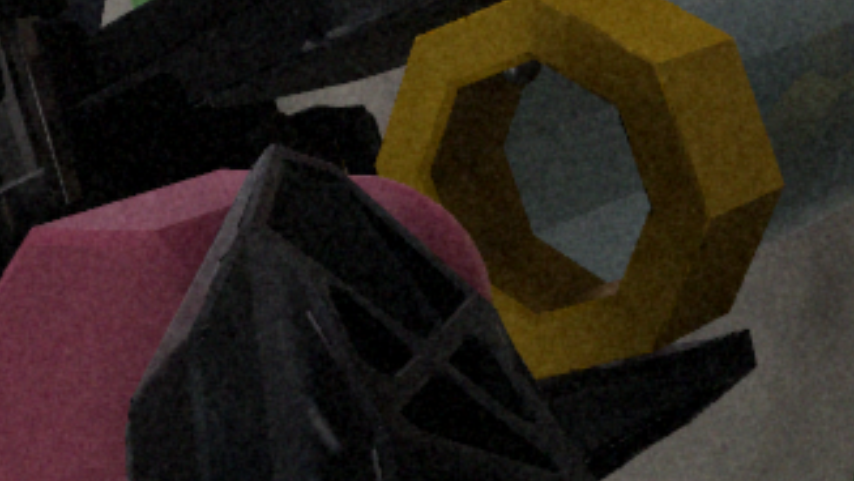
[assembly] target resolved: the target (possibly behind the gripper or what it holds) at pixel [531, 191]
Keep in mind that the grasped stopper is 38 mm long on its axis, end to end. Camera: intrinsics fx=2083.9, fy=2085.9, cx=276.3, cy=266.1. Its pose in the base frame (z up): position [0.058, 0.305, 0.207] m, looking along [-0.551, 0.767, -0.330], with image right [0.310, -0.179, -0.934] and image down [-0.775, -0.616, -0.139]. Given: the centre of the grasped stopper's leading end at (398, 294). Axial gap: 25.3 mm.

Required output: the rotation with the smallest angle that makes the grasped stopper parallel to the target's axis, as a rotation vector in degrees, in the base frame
[-4, -3, -2]
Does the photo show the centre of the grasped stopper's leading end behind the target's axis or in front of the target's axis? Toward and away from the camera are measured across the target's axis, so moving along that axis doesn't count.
in front
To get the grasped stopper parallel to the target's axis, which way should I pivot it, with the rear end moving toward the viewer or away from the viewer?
away
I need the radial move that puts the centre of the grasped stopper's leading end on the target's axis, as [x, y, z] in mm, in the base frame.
[0.6, 3.7, 2.7]
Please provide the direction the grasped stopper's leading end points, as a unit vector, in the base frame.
[-0.07, 0.63, -0.77]
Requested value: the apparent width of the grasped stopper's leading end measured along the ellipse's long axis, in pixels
236
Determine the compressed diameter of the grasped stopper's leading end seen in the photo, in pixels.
190
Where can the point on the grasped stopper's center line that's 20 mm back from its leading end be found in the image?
(258, 354)
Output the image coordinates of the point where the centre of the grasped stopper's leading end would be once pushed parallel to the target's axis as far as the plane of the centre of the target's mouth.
(565, 224)
